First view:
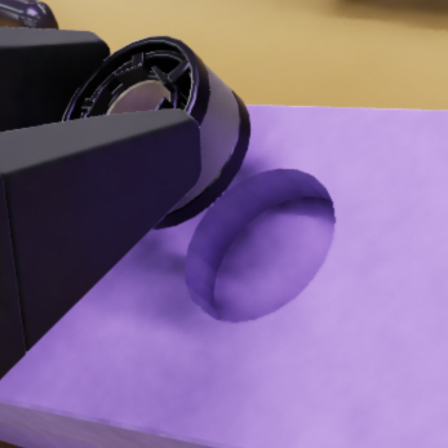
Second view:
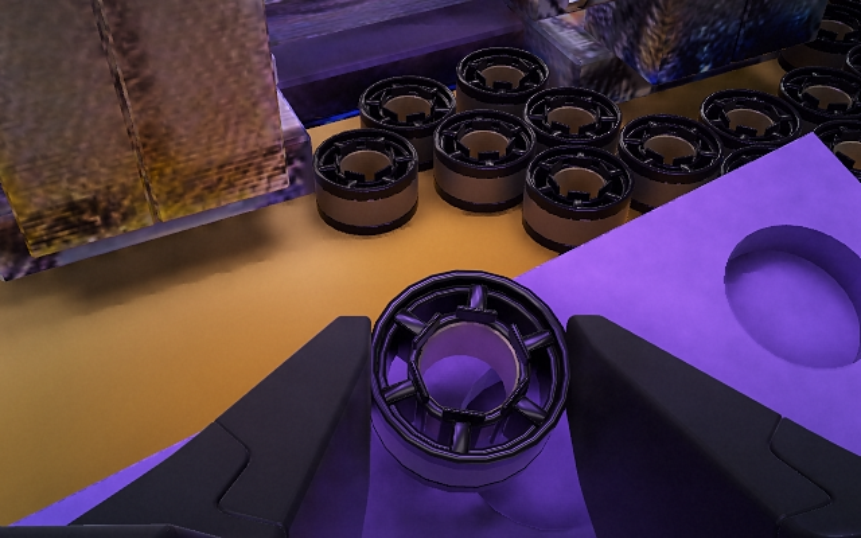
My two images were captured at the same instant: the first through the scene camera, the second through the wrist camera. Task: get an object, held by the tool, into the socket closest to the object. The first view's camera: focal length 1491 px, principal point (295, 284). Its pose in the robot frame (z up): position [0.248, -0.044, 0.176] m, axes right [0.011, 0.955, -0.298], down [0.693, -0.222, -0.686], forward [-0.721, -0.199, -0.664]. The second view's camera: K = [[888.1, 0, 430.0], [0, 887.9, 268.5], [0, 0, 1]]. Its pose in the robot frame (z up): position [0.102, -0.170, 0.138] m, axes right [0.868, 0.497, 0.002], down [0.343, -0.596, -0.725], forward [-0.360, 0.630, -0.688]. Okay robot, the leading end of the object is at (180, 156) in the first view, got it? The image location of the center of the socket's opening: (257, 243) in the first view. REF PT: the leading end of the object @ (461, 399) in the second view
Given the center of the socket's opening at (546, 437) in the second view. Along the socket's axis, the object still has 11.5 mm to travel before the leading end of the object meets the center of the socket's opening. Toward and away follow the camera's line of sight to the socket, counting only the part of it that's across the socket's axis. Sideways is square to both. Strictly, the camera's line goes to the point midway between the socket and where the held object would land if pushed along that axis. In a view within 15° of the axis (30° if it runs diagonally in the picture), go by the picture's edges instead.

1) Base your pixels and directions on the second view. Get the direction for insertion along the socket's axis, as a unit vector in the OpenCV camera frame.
[-0.06, 0.49, 0.87]
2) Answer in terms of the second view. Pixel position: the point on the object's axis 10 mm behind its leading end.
(467, 372)
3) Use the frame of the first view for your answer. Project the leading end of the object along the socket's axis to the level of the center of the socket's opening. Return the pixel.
(220, 194)
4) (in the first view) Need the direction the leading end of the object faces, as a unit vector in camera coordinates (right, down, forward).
[0.52, 0.45, 0.72]
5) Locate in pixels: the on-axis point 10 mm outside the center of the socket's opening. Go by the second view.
(559, 414)
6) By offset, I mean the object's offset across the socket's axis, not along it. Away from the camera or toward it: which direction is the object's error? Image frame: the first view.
Away from the camera.
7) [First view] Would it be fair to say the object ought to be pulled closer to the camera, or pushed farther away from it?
pulled
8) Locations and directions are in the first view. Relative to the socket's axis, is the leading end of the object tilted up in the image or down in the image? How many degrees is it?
Up, 1 deg
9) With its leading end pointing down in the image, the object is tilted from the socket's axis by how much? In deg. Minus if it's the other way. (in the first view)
-1
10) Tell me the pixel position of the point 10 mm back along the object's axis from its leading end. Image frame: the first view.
(142, 121)
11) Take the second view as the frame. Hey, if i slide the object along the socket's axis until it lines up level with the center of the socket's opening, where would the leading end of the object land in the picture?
(454, 427)
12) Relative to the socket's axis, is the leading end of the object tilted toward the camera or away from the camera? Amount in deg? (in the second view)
Away, 1 deg
